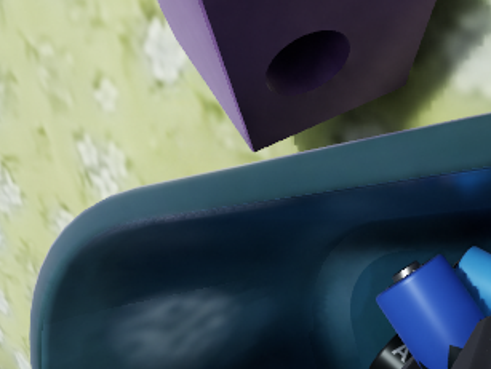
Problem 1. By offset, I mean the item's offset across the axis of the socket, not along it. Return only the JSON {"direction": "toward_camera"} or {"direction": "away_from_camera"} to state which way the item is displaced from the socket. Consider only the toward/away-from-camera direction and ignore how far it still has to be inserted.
{"direction": "away_from_camera"}
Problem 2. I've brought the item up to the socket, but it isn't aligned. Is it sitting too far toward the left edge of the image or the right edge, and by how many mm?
The left edge, 5.9 mm
